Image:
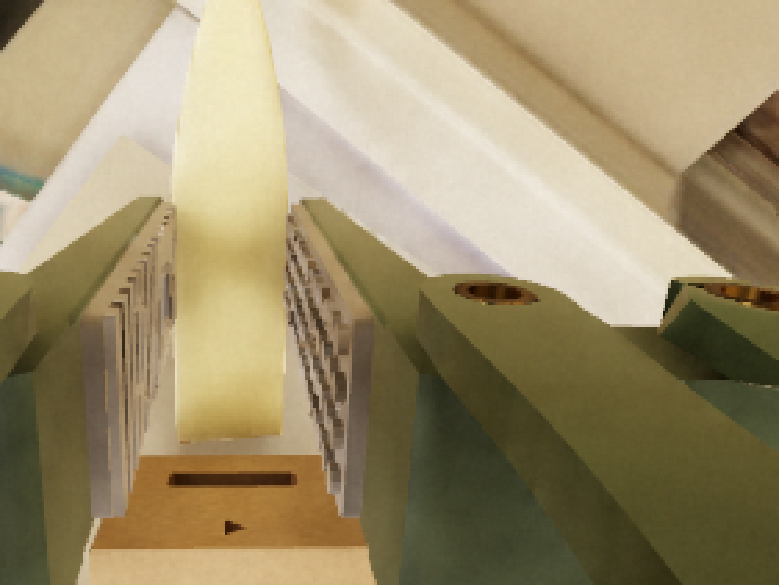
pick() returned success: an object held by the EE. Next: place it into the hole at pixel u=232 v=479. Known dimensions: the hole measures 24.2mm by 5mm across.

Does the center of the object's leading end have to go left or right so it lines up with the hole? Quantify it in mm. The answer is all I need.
0.6 mm right
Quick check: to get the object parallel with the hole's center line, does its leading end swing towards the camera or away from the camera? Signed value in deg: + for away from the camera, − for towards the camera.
-2
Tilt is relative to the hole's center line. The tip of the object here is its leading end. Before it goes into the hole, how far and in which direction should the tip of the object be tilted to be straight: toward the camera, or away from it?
2° toward the camera
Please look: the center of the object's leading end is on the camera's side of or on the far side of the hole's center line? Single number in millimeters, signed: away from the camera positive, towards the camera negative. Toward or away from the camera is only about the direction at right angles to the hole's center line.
16.4
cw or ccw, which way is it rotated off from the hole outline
ccw
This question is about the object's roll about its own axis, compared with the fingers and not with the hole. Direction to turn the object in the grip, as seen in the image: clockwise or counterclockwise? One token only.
clockwise
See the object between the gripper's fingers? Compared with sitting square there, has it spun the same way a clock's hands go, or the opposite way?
It has spun the opposite way to a clock's hands, by 9°.
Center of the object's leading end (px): (229, 437)
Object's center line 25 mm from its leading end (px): (230, 325)
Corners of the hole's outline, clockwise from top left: (169, 472), (295, 472), (298, 486), (166, 486)
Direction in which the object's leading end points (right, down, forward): [-0.01, 0.98, 0.22]
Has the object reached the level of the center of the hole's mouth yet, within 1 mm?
Yes
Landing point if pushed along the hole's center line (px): (229, 439)
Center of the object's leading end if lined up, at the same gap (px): (232, 477)
